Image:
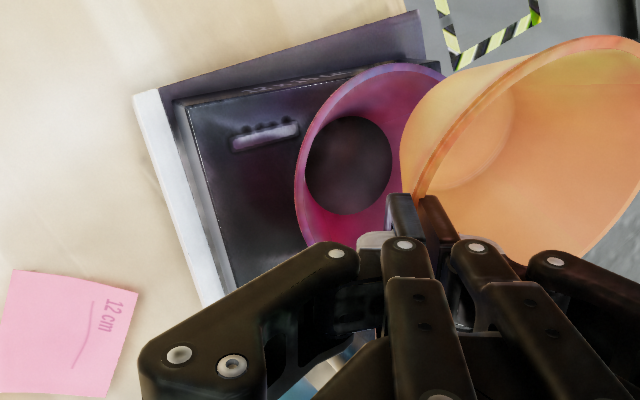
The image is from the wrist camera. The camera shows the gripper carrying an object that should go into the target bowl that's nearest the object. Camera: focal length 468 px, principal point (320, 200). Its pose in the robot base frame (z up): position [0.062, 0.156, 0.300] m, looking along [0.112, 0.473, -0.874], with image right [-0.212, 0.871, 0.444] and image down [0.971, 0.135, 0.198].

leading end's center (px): (456, 132)
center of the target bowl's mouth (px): (400, 181)
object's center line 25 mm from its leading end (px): (489, 156)
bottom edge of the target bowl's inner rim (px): (379, 282)
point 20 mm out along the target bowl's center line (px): (424, 188)
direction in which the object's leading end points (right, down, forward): [-0.36, -0.53, 0.76]
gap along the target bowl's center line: 25.8 mm
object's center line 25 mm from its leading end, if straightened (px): (496, 136)
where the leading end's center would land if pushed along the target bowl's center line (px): (422, 129)
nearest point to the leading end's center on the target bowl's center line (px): (431, 190)
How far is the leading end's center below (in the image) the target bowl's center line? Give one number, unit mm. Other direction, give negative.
-29.1
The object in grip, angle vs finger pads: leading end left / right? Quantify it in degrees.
left, 23 degrees
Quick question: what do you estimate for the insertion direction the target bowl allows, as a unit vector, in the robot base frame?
[0.00, 0.00, -1.00]
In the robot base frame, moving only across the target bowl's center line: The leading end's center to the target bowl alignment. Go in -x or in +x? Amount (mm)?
+x, 29.4 mm
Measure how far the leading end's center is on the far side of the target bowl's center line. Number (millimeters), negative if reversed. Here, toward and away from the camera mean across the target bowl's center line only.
+7.3
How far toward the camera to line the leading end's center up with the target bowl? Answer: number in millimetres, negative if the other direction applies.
+7.3
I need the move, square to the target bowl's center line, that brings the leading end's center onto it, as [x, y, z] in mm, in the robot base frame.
[29.4, -6.2, 0.0]
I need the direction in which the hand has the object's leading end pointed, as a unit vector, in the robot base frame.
[-0.36, -0.03, -0.93]
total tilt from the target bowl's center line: 21 degrees
